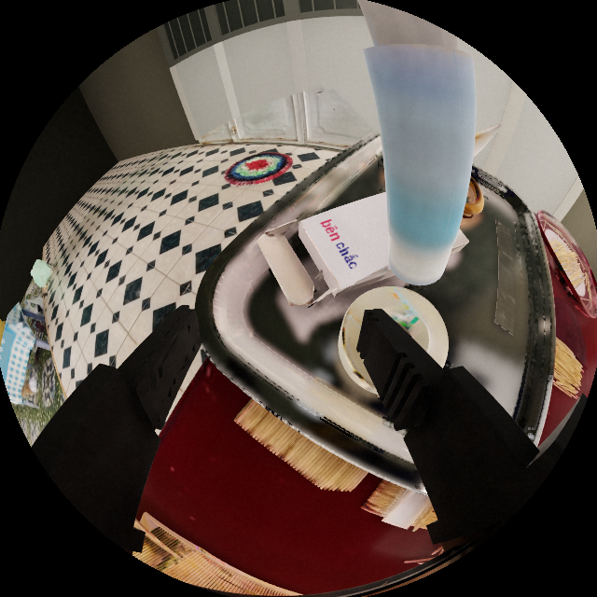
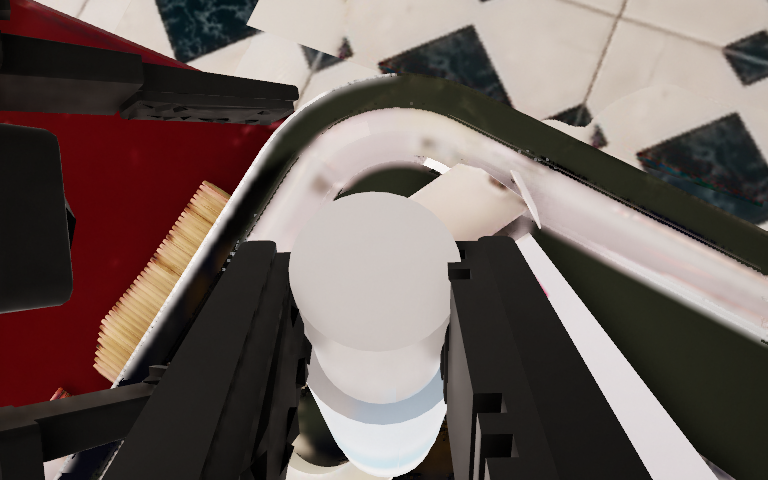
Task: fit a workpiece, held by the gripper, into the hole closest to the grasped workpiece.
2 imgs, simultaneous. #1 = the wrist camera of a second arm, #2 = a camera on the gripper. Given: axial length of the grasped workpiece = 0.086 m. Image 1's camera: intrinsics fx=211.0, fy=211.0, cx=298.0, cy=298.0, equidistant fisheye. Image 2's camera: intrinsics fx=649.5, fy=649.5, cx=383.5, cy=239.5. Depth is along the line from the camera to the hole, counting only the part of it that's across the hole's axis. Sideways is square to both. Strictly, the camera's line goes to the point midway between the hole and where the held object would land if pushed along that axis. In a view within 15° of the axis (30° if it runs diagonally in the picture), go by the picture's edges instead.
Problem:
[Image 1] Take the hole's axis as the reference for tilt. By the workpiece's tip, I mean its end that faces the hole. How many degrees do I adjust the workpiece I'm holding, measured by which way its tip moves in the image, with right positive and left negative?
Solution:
-12°
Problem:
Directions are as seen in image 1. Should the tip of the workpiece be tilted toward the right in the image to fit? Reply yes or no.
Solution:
no
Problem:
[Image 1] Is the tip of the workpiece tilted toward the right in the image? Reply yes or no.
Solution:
yes
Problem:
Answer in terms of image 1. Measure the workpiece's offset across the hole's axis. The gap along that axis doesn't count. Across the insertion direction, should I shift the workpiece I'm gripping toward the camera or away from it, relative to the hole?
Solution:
I should shift it toward the camera.
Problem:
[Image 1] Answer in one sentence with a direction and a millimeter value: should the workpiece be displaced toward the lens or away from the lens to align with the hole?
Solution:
It should be displaced 14 mm toward the lens.
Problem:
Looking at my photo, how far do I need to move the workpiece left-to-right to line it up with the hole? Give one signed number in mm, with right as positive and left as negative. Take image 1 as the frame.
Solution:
+12 mm
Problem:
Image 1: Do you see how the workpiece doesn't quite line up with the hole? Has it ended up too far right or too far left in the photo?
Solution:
It's ended up too far left.
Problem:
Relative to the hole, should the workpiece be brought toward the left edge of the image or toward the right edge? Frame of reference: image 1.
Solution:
It should be brought toward the right edge.
